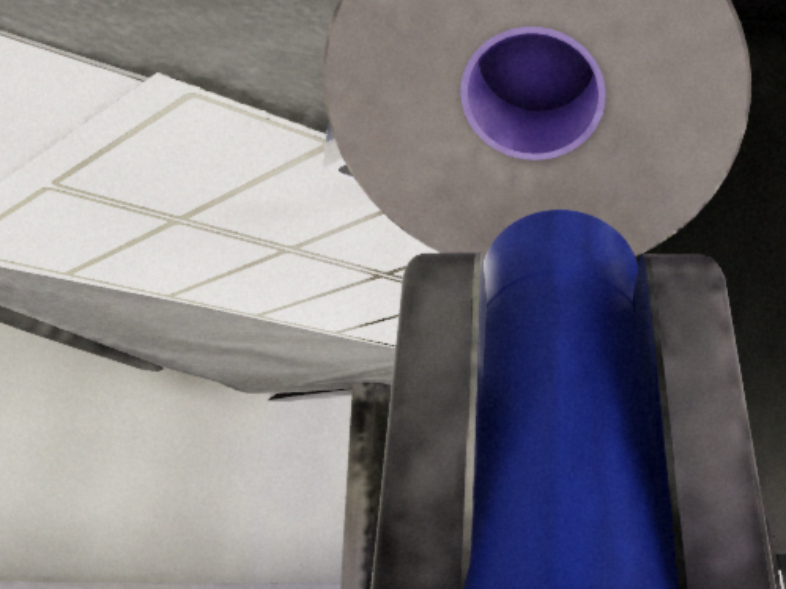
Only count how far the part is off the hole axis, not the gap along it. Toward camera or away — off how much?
3 mm away from the camera.
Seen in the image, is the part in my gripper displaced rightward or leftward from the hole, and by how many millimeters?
Rightward, 5 mm
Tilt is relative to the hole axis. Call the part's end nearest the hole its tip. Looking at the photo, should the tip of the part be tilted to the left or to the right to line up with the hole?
To the right.
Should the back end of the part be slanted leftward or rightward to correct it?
It should be slanted leftward.
